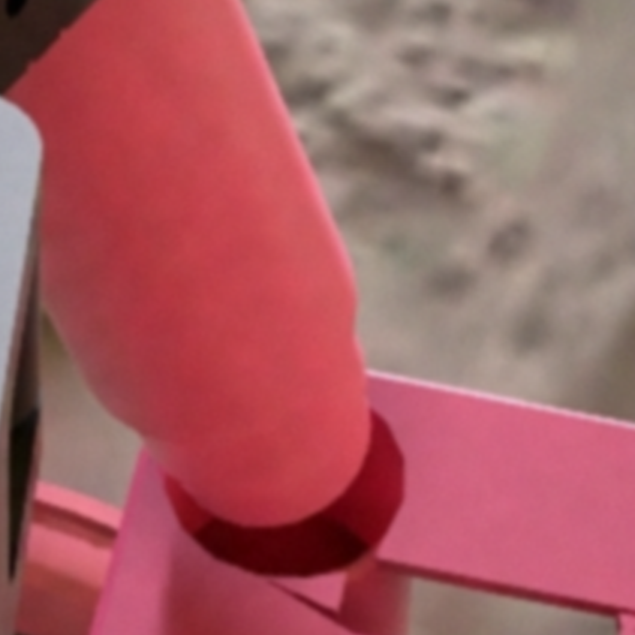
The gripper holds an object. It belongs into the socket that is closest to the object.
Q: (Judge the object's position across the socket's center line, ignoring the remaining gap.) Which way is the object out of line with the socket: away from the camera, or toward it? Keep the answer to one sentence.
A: It is out of line away from the camera.
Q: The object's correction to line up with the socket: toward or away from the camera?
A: Toward
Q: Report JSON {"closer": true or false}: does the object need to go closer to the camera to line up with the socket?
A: {"closer": true}
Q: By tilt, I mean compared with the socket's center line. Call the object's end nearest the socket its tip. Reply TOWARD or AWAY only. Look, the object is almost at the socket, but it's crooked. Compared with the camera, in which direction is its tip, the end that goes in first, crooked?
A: AWAY
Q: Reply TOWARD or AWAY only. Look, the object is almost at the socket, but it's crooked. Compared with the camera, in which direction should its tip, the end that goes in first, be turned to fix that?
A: TOWARD
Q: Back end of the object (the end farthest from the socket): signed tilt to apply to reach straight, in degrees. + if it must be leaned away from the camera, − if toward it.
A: 9°
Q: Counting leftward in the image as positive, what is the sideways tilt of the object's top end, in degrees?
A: 13°
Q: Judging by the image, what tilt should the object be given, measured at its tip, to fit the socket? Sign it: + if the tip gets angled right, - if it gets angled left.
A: -13°
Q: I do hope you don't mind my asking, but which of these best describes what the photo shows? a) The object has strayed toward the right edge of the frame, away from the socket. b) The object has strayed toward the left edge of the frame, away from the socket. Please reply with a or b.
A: b
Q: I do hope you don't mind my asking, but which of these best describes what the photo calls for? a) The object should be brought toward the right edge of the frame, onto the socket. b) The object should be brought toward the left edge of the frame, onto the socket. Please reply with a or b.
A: a
